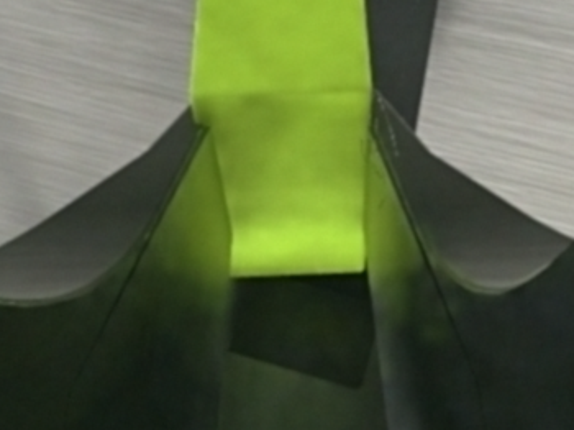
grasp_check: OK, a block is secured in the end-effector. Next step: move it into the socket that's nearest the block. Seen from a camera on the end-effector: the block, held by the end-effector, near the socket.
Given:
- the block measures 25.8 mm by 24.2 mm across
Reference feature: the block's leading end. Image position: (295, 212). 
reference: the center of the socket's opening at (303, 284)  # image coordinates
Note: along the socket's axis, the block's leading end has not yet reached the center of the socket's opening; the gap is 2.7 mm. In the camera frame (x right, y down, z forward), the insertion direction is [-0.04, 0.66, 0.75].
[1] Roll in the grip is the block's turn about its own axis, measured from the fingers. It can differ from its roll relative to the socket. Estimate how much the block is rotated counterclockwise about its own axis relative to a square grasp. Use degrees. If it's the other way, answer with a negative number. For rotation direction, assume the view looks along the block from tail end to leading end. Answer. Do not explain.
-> 0

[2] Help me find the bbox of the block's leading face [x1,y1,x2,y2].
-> [226, 152, 365, 279]

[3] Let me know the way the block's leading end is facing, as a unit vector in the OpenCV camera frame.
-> [0.01, 0.66, 0.75]

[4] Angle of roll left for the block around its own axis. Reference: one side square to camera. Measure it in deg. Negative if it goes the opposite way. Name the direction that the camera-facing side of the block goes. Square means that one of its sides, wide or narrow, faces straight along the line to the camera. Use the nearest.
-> 3

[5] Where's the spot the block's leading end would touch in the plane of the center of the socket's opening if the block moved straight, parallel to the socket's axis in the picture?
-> (294, 220)

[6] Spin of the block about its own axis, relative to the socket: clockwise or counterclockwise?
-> counterclockwise

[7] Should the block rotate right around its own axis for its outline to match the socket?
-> no

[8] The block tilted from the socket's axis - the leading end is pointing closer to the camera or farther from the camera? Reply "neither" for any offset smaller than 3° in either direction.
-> neither

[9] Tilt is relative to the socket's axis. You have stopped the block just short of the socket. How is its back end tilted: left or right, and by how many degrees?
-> Left, 3°

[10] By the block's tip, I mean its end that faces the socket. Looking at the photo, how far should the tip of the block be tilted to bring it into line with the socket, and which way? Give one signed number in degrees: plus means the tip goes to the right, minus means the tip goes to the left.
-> -3°

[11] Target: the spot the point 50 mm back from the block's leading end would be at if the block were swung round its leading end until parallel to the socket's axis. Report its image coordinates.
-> (297, 24)

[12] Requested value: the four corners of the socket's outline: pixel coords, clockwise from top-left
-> (254, 193), (403, 233), (361, 390), (193, 341)

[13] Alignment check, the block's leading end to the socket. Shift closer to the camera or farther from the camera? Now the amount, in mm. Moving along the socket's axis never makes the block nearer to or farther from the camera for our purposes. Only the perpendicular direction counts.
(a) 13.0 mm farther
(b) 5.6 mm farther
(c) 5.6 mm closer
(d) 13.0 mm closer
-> d
